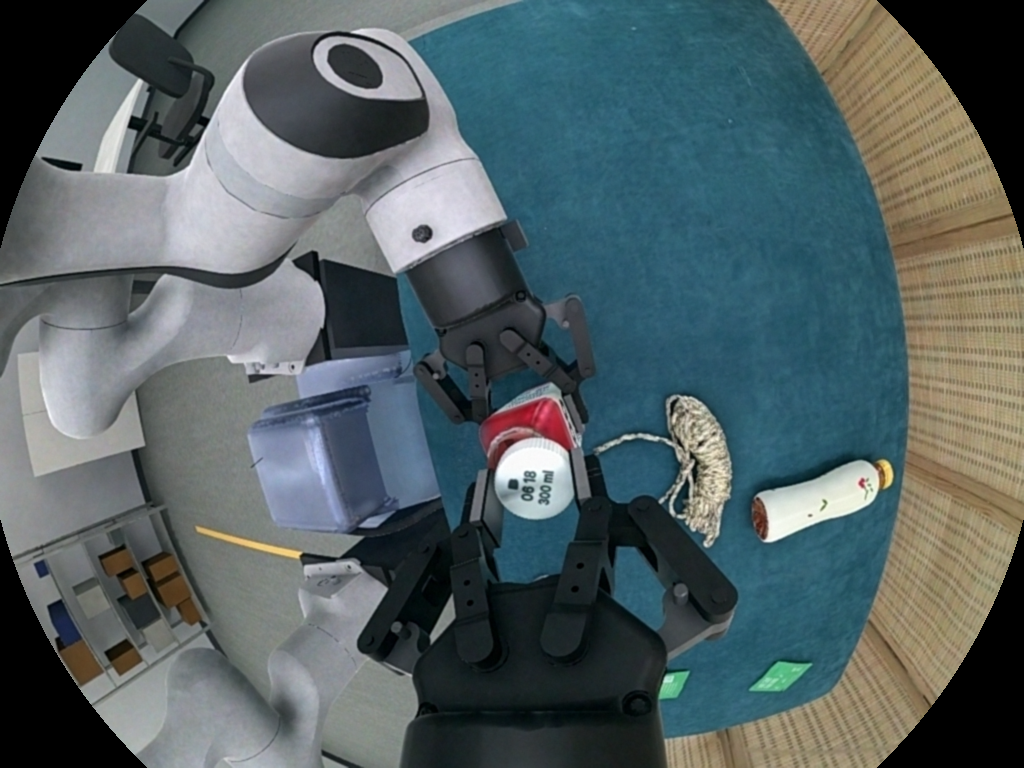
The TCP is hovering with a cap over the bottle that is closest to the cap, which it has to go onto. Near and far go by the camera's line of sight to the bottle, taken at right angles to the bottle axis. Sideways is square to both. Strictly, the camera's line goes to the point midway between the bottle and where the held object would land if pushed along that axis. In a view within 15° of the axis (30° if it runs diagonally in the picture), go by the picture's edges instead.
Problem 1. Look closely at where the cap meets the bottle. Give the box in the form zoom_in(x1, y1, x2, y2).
zoom_in(460, 350, 660, 550)
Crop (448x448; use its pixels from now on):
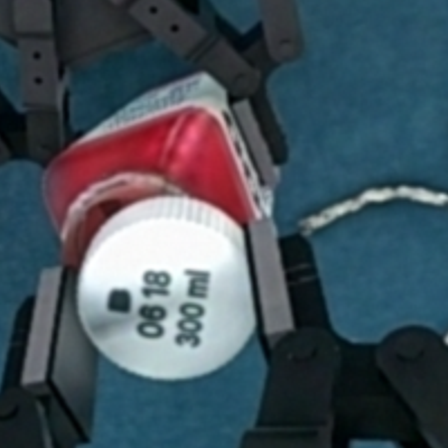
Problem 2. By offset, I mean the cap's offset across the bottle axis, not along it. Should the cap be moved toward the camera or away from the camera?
away from the camera
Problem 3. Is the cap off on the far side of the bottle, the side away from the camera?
No
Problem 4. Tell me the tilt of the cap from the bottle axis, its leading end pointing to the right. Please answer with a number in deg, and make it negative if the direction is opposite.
-7
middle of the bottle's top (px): (136, 246)
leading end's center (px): (172, 272)
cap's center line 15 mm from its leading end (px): (167, 301)
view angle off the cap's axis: 26 degrees
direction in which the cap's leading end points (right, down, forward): [0.14, -0.21, 0.97]
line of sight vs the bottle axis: 22 degrees
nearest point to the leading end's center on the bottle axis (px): (111, 284)
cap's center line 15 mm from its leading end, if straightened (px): (161, 295)
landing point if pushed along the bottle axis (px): (190, 235)
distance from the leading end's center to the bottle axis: 16 mm
